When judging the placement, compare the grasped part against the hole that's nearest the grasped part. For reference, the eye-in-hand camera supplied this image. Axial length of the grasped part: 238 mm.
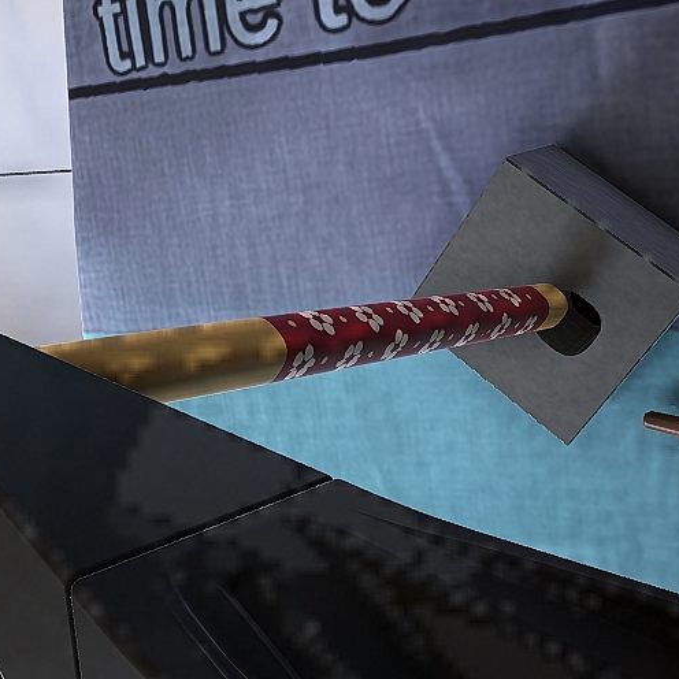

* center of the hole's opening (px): [567, 323]
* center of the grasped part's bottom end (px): [549, 305]
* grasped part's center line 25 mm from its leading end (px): [486, 315]
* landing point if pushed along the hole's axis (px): [554, 301]
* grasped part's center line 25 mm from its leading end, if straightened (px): [505, 336]

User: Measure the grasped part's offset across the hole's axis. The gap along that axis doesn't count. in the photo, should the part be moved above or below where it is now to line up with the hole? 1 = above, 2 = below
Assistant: 2

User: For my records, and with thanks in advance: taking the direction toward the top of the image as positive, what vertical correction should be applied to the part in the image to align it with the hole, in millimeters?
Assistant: -3.8 mm

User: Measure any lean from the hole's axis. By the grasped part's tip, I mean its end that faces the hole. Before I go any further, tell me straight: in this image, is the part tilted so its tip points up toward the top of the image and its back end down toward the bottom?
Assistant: No

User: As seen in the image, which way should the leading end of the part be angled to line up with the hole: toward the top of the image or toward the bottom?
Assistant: top

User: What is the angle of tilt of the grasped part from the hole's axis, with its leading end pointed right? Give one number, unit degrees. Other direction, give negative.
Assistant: +8

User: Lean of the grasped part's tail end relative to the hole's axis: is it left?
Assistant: yes
